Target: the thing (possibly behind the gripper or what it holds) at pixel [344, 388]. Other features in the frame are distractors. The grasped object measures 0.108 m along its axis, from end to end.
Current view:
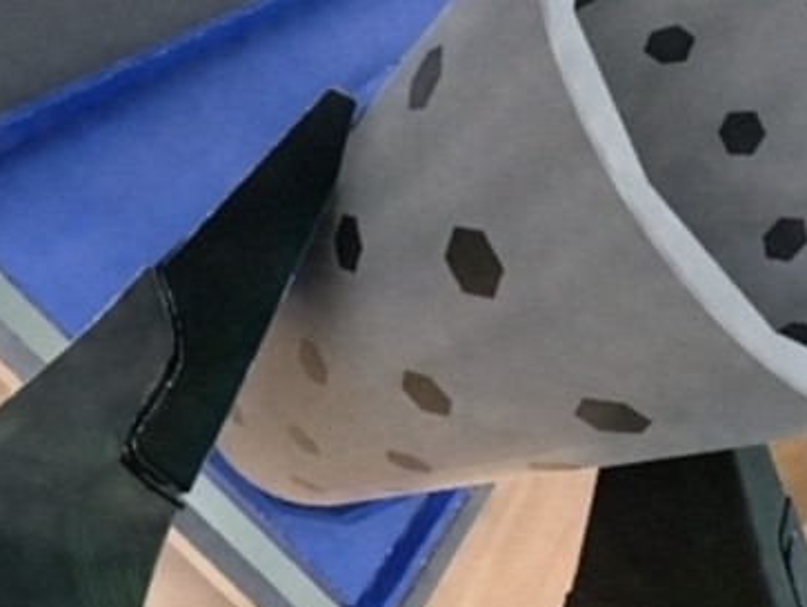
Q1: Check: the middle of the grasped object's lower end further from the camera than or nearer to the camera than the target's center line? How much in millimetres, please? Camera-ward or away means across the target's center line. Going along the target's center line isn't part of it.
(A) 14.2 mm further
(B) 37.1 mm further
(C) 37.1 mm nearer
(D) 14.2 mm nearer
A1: D
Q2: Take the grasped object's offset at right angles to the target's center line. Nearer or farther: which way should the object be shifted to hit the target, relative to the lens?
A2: Farther
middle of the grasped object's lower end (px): x=330, y=362
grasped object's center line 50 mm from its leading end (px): x=449, y=293
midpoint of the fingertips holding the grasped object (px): x=518, y=199
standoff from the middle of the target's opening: 29.7 mm
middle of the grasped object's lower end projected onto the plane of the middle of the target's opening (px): x=286, y=387
